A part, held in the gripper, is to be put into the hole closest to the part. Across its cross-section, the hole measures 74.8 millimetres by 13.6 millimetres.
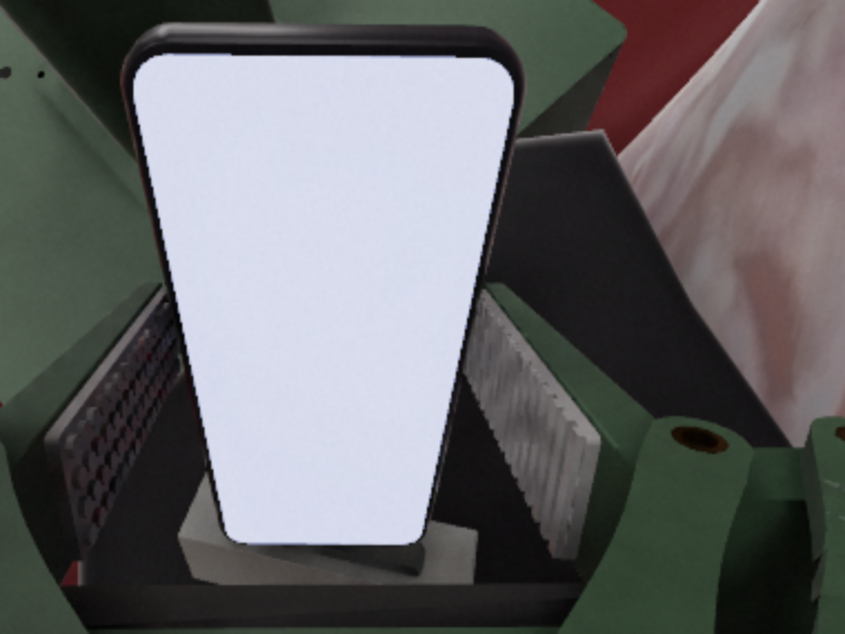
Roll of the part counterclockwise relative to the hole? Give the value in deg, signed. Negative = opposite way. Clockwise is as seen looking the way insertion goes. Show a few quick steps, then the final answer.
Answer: Across its leading end, its midline runs from (237, 536) to (410, 537)
Matched to the hole, that would run from (242, 518) to (410, 556)
So it's rolled about 13° counterclockwise
Answer: +13

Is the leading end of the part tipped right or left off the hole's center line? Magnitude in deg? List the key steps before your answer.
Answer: Leading end at (324, 536)
50 mm back along its center line: (324, 448)
If it were straight, that would be at (323, 456)
The difference has a component of 0.9 px right
At about 3.43 px/mm, that's 0.9 / 3.43 = 0.3 mm
Its back end leans asin(0.3 / 50) = 0° that way
Answer: 0°

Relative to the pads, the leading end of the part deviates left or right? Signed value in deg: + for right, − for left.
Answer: 0

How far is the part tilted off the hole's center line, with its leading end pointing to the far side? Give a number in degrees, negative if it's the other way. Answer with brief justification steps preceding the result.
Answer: If it were straight, the part would be seen about 27° from end-on
It's seen about 30° from end-on
Its back end leans 30 - 27 = 3° to the far side, so its leading end points to the near side
Answer: -3

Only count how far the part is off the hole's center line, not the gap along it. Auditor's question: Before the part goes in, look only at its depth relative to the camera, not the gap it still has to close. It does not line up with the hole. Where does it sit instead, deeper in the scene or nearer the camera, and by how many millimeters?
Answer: Nearer the camera, 4.1 mm

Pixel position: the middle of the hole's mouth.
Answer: (322, 537)

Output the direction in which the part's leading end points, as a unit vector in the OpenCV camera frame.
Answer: [-0.01, 0.72, 0.70]

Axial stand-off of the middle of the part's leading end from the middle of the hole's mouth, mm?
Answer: 8.3 mm

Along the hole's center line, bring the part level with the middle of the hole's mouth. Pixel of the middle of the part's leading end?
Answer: (324, 547)

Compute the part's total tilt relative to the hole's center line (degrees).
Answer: 3°
